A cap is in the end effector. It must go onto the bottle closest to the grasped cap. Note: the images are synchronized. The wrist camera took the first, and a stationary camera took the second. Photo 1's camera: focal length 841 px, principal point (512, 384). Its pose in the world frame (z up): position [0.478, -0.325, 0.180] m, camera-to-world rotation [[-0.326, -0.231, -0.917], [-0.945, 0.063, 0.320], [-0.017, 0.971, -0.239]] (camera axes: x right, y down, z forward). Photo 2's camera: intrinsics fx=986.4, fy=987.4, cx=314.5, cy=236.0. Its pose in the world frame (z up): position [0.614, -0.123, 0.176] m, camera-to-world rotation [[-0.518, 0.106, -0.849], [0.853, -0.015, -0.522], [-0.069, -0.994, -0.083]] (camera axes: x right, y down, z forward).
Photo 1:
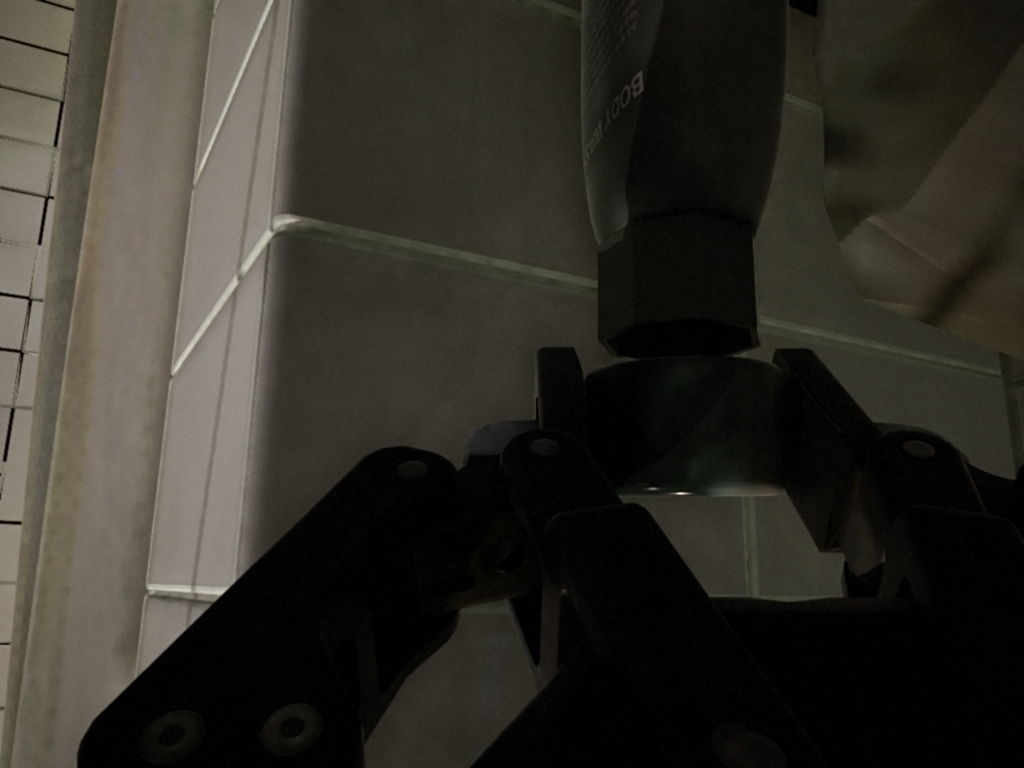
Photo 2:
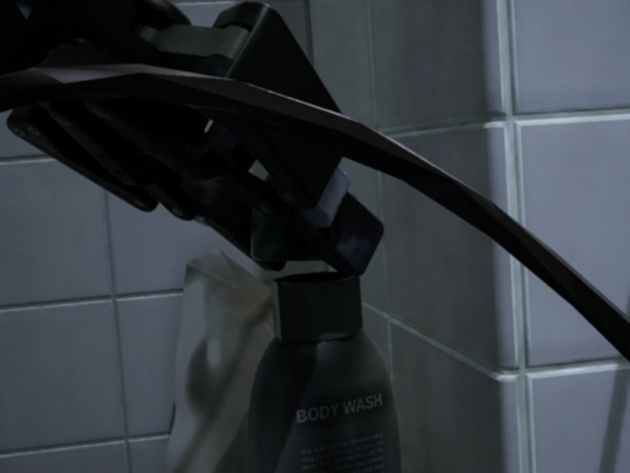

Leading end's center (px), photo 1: (681, 368)
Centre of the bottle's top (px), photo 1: (680, 343)
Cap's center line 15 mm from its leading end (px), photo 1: (683, 450)
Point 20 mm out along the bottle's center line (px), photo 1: (684, 446)
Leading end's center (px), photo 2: (303, 260)
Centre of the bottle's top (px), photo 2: (314, 277)
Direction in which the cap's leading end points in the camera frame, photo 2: [-0.02, 1.00, -0.01]
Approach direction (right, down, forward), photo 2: [0.07, 0.99, 0.08]
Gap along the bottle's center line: 6.5 mm
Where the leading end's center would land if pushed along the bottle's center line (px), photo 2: (304, 279)
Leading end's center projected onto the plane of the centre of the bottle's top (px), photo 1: (680, 335)

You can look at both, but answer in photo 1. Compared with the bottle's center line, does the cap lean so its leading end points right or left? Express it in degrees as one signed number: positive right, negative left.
0

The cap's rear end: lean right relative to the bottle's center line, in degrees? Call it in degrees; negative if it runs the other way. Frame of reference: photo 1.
0

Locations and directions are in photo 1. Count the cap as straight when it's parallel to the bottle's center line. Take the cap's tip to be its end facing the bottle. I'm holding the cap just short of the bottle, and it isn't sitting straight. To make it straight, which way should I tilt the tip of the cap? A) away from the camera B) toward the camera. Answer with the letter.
A

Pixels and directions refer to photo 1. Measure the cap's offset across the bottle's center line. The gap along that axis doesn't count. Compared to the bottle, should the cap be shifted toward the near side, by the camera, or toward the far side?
Toward the far side, 5.5 mm.

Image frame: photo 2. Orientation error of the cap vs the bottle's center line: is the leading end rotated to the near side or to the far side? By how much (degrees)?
5° to the near side
